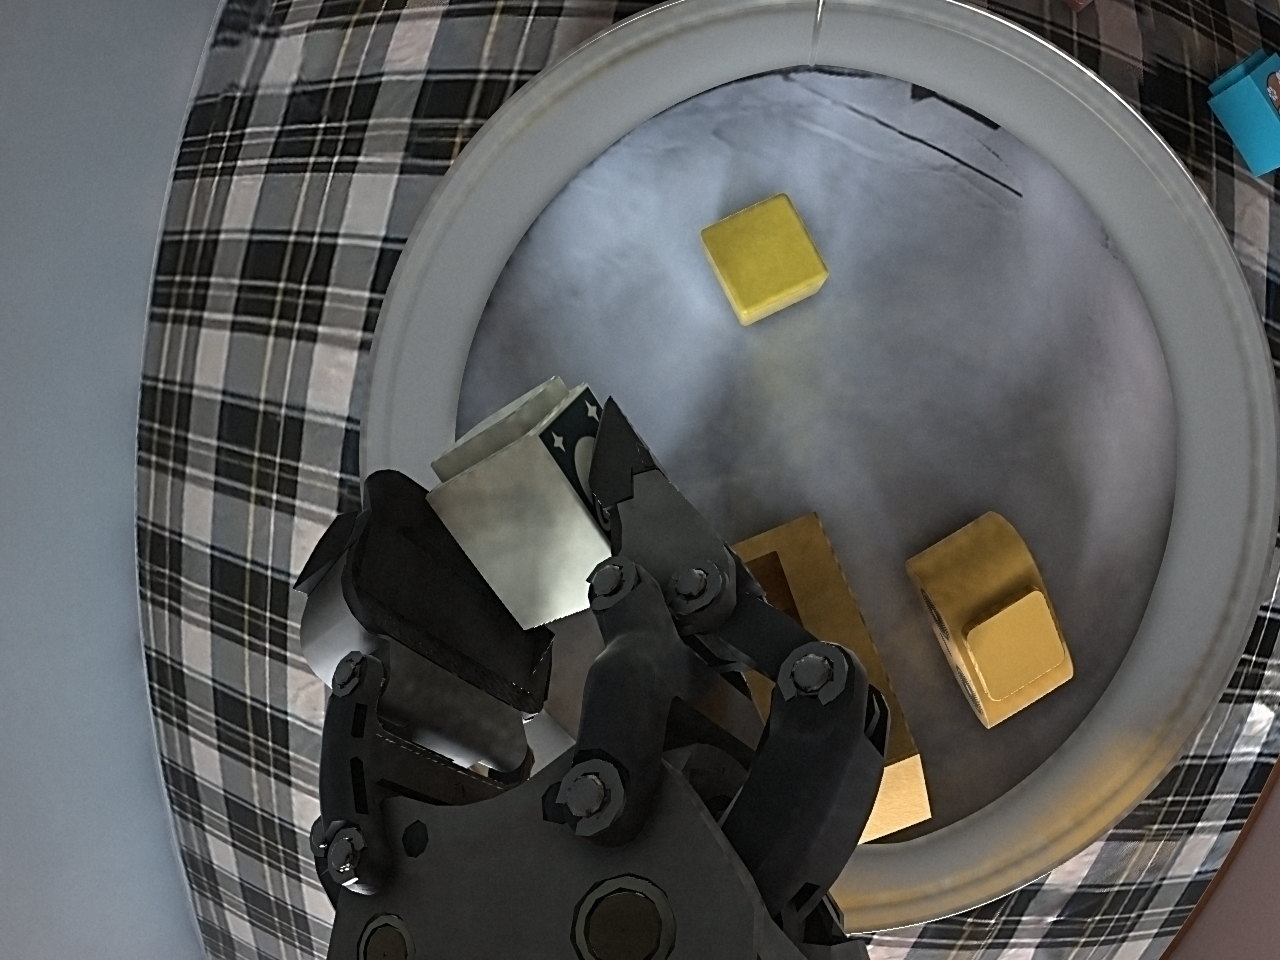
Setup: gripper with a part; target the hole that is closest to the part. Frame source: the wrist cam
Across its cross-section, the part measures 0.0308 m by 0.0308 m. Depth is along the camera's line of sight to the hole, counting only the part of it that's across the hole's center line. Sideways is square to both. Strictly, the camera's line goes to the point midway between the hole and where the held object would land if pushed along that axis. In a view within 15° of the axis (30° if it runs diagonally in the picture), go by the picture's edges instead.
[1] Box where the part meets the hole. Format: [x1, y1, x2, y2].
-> [410, 340, 980, 910]
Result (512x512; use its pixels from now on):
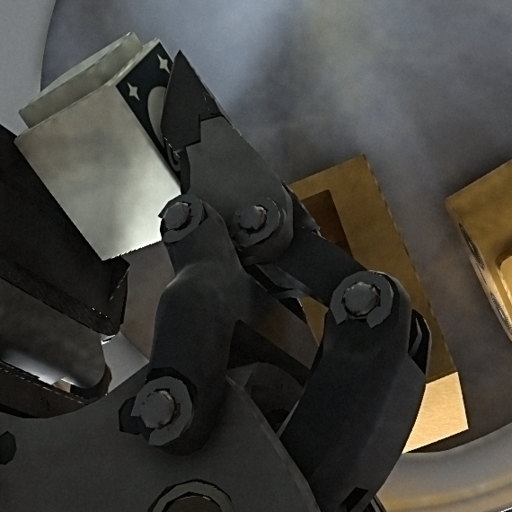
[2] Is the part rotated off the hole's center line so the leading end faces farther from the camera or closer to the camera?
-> Closer
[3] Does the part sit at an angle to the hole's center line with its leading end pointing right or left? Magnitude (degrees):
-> 1° right
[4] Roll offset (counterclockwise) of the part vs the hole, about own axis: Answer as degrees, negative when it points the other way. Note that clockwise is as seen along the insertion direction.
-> -12
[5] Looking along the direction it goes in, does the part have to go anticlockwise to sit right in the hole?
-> Yes
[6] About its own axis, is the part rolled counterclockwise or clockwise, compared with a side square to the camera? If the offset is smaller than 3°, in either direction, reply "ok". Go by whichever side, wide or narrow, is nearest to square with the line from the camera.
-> Clockwise
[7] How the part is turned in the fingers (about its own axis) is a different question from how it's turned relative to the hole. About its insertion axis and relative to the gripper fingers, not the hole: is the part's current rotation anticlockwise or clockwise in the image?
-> clockwise
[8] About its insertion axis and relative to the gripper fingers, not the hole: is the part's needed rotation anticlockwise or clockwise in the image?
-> anticlockwise
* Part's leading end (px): [170, 207]
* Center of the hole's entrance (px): [287, 250]
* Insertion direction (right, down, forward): [0.42, 0.71, 0.56]
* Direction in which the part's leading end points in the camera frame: [0.52, 0.81, 0.26]
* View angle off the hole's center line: 41°
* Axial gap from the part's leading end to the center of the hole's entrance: 3.23 cm
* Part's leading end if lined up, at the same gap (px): [244, 174]
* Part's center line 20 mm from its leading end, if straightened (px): [130, 152]
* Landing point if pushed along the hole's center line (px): [222, 277]
